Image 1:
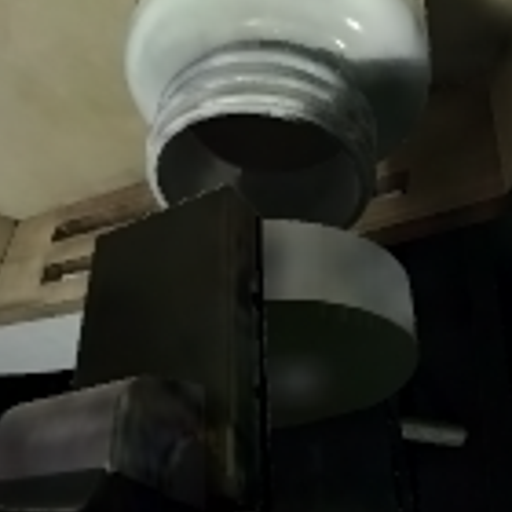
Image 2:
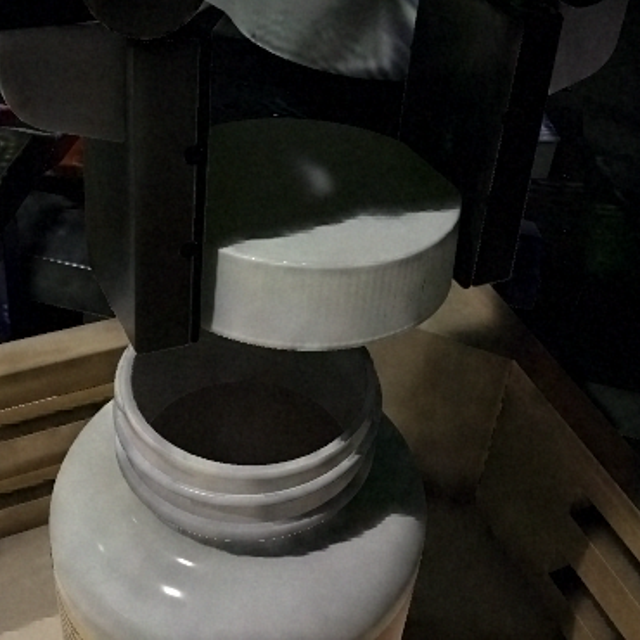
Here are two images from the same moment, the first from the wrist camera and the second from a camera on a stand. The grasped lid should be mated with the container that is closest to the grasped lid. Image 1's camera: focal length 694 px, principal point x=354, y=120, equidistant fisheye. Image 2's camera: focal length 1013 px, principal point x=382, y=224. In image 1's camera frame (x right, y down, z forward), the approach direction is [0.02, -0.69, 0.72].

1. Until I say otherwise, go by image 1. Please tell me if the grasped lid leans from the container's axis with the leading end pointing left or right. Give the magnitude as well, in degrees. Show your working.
Leading end at x=271, y=305
10 mm back along its center line: x=274, y=367
If it were straight, that would be at x=264, y=367
The difference has a component of 9.4 px right
At about 7.39 px/mm, that's 9.4 / 7.39 = 1.3 mm
Its tail end leans asin(1.3 / 10) = 7° that way, so its leading end points left
=> 7 degrees left

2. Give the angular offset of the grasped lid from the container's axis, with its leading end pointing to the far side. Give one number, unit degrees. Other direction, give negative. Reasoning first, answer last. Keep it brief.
Leading end at x=271, y=305
10 mm back along its center line: x=274, y=367
If it were straight, that would be at x=264, y=367
The difference has a component of 0.7 px to the near side
At about 3.13 px/mm, that's 0.7 / 3.13 = 0.2 mm
Its tail end leans asin(0.2 / 10) = 1° that way, so its leading end points to the far side
=> 1

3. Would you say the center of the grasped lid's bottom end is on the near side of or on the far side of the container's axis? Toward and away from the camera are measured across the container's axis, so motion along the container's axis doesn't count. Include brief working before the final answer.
Image 1: leading end at x=271, y=305, container at x=257, y=187
Image 2: leading end at x=298, y=258, container at x=249, y=372
Let g be the gap along the axis, d the offset away from image 1's camera, and s the offset to the right in image 1
s ≈ 4.3 mm
In image 1 it looks 16.4 mm out along the axis: 0.76 g + 0.64 d - 0.02 s = 16.4
In image 2 it looks 5.5 mm across the axis (right is positive): 0.98 d + 0.18 s = 5.5
Solving: g = 17.6 mm, d = 4.8 mm
=> far side

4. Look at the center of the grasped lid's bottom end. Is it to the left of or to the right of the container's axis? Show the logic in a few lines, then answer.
Leading end at x=271, y=305, container at x=257, y=187
Gap along the axis ≈ 17.6 mm
Pushed straight on, it lands at x=281, y=210
Its miss has a component of 27.5 px right
Scale that way ≈ 6.39 px/mm
Offset = 27.5 / 6.39 = 4.3 mm
=> right

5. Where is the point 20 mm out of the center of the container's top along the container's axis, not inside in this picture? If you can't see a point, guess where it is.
x=240, y=298

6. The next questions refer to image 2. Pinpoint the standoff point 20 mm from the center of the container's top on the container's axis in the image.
x=256, y=258

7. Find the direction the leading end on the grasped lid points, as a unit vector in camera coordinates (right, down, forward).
[-0.11, 0.87, 0.49]

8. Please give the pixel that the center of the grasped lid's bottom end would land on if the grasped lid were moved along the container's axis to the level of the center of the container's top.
x=289, y=356

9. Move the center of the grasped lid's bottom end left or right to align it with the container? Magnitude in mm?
5.4 mm left

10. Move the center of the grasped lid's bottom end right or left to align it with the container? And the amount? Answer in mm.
5.4 mm left
